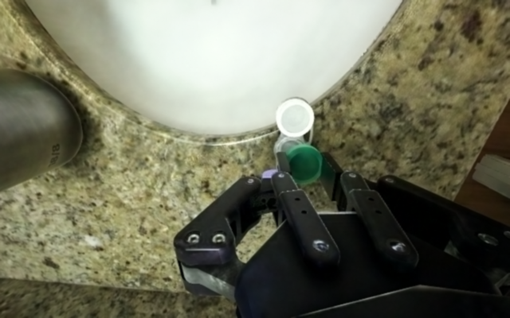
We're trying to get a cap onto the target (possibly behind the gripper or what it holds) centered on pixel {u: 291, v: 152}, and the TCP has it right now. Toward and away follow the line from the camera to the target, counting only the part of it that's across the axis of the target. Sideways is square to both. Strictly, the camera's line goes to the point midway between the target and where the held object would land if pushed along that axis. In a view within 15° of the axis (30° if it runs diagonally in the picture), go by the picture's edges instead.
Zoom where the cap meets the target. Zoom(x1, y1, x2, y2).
zoom(250, 110, 350, 210)
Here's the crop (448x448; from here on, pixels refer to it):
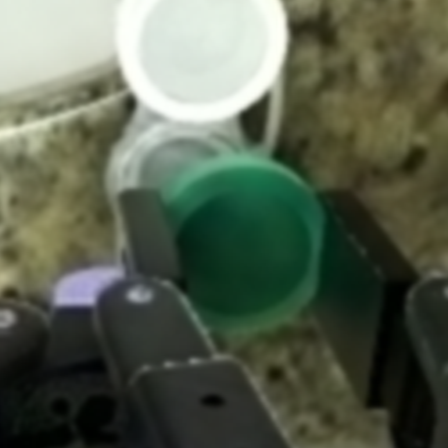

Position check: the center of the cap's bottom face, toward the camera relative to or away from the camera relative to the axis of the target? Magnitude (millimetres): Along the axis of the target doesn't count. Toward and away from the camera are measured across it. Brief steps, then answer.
Leading end at (232, 235), target at (187, 193)
Gap along the axis ≈ 19.4 mm
Pushed straight on, it lands at (215, 195)
Its miss has a component of 11.5 px away from the camera
Scale that way ≈ 4.6 px/mm
Offset = 11.5 / 4.6 = 2.5 mm
So: Away, 2.5 mm
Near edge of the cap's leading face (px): (203, 159)
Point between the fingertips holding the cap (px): (232, 235)
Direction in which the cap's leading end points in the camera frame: [0.03, -0.35, 0.94]
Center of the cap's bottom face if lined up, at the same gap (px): (201, 232)
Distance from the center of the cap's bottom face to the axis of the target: 5.5 mm
